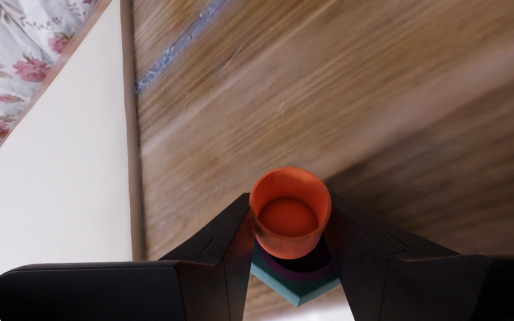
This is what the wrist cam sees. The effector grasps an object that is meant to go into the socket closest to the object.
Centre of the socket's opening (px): [300, 233]
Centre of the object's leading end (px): [287, 226]
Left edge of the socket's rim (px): [263, 227]
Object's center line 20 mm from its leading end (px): [289, 206]
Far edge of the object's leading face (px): [290, 196]
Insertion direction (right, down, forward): [0.07, 0.59, 0.80]
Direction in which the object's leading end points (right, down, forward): [0.05, 0.56, 0.82]
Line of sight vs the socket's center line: 22°
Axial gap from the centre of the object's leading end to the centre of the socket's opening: 0.0016 m
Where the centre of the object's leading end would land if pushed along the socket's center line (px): [287, 227]
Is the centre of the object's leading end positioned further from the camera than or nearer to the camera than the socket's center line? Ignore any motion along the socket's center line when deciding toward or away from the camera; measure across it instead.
Further
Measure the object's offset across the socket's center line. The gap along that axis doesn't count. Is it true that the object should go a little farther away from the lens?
No
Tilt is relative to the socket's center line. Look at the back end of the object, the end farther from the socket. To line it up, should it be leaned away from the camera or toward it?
Away
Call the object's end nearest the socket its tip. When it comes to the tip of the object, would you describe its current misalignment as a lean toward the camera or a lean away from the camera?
Away
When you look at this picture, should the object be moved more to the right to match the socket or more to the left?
right
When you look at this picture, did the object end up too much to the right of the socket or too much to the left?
left
